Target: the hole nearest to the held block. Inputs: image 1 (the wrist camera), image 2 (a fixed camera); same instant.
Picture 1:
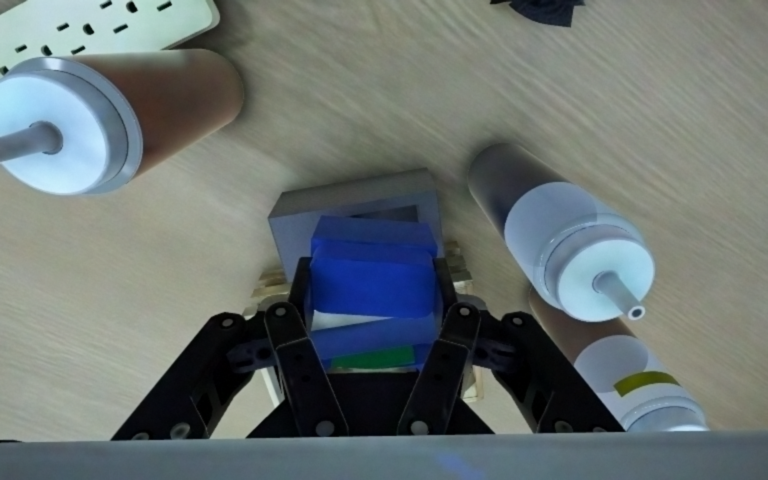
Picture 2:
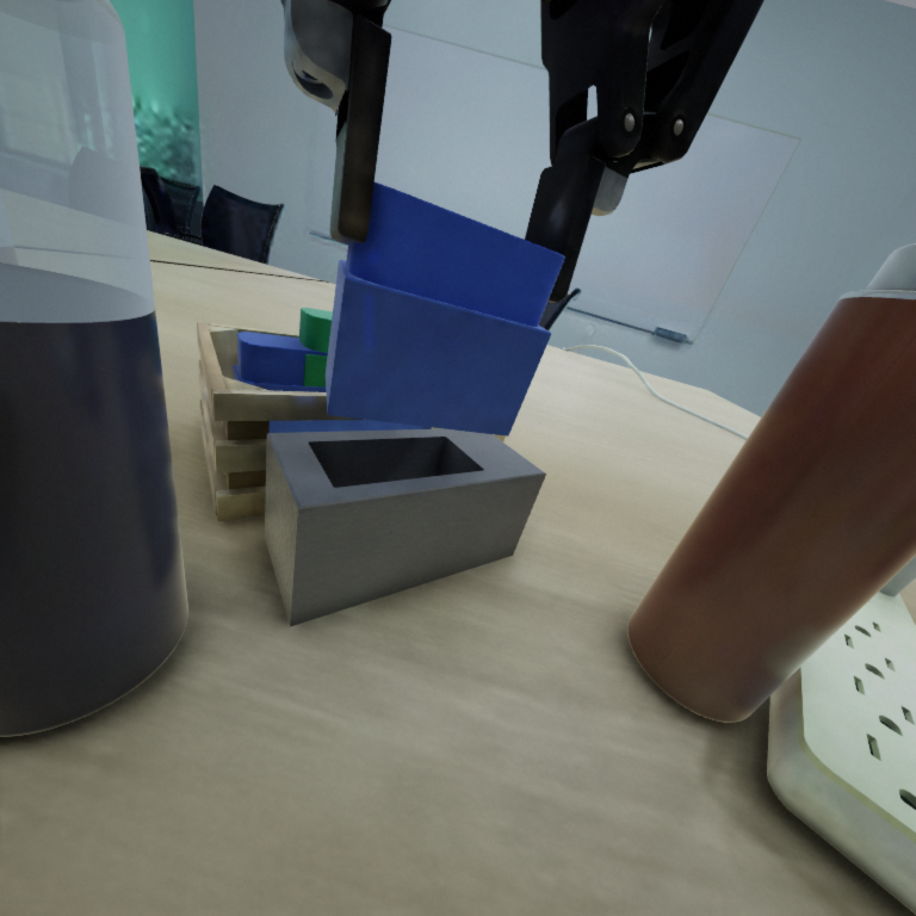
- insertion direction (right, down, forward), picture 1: [-0.03, -0.43, 0.90]
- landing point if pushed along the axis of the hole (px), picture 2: (405, 463)

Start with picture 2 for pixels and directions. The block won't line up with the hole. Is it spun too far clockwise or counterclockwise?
It's spun 15° too far clockwise.
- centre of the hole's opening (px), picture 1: (373, 235)
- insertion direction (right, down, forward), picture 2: [-0.25, 0.87, 0.43]

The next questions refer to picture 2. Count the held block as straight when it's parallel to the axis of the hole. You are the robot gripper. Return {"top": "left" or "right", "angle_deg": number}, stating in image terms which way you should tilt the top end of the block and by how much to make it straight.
{"top": "left", "angle_deg": 3}

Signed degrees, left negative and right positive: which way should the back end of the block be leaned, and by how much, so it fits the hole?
-3°
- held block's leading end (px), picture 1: (373, 244)
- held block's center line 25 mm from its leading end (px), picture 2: (436, 337)

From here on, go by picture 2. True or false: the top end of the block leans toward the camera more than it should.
True

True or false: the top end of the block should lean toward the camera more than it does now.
False

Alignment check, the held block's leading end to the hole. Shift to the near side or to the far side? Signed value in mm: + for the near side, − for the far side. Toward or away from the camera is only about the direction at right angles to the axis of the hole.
-5

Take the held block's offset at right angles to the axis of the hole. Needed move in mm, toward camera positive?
-5 mm
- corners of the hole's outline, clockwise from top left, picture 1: (319, 220), (418, 204), (425, 248), (330, 264)
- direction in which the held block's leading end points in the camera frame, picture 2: [-0.29, 0.82, 0.49]
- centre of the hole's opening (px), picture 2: (401, 456)

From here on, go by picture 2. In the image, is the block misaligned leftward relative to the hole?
No

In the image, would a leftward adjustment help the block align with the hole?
Yes
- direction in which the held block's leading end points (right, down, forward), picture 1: [-0.02, -0.35, 0.94]
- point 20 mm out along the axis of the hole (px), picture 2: (410, 410)
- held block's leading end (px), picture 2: (418, 405)
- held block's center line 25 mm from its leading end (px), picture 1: (372, 261)
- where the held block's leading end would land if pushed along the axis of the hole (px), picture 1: (372, 227)
